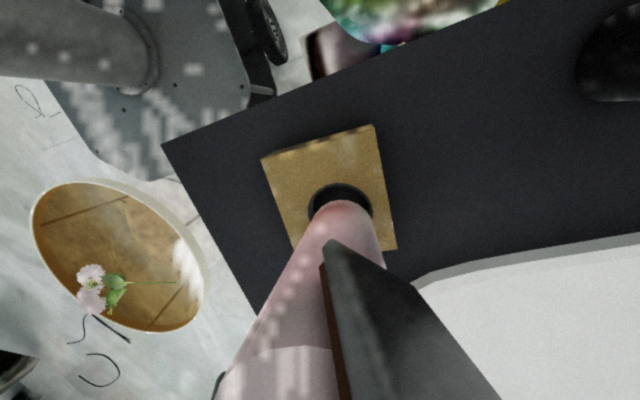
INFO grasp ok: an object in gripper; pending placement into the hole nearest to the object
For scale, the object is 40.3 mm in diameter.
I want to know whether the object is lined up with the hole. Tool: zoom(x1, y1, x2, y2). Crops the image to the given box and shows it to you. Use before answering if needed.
zoom(150, 30, 520, 400)
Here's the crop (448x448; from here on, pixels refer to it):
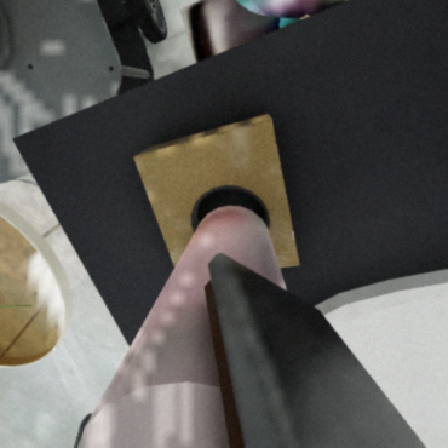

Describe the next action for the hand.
Tilt the object's rear end 11° away from the camera, pivoting on its leading end. Move the object 3.0 mm left and 6.7 mm toward the camera. Then push it straight in.

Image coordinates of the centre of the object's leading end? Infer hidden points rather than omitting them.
(232, 242)

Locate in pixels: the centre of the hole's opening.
(229, 222)

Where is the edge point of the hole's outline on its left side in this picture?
(193, 217)

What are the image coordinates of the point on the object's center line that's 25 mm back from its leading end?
(230, 260)

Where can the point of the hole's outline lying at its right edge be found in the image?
(266, 228)

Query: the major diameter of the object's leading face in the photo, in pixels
75

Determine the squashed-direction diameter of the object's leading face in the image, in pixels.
70

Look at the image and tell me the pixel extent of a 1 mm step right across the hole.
1.8

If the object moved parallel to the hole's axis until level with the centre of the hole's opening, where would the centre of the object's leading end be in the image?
(233, 233)

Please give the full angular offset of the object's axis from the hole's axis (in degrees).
11
